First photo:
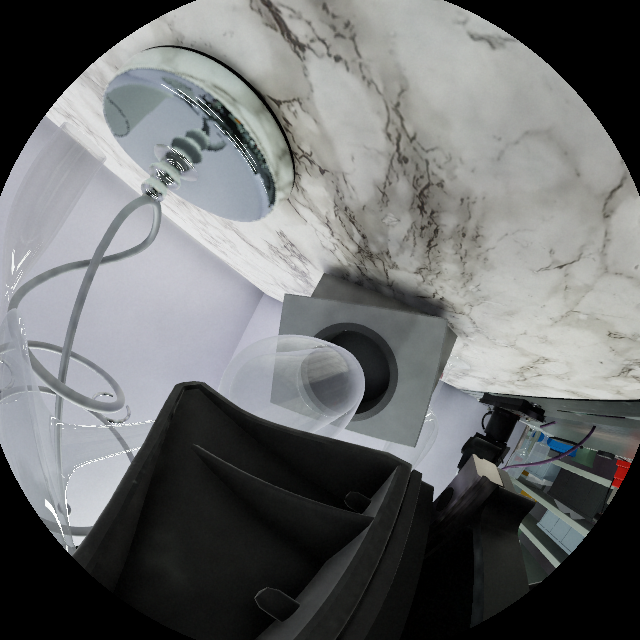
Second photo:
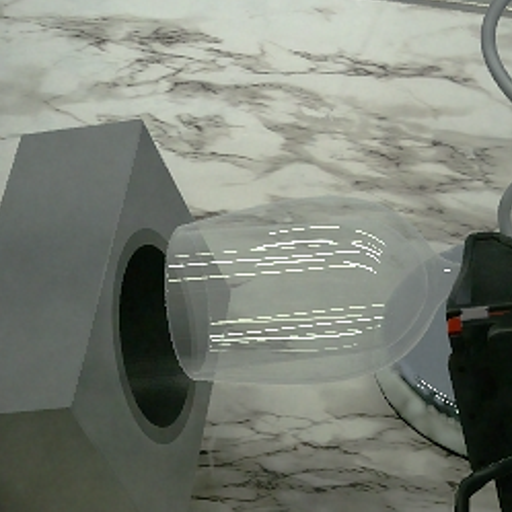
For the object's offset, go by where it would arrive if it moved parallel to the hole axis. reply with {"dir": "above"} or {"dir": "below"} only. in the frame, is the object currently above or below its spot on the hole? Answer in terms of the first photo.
{"dir": "below"}
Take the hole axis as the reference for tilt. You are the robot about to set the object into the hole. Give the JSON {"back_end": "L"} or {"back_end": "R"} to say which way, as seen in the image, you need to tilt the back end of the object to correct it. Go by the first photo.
{"back_end": "R"}
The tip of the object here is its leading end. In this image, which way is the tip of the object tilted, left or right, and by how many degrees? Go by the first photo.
Right, 3 degrees
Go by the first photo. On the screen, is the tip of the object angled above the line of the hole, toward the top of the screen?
No
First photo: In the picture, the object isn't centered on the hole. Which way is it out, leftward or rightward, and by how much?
Leftward, 10.4 mm
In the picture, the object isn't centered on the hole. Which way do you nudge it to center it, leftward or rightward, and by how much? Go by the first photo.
Rightward, 10.4 mm
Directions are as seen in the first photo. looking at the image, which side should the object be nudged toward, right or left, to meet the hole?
right
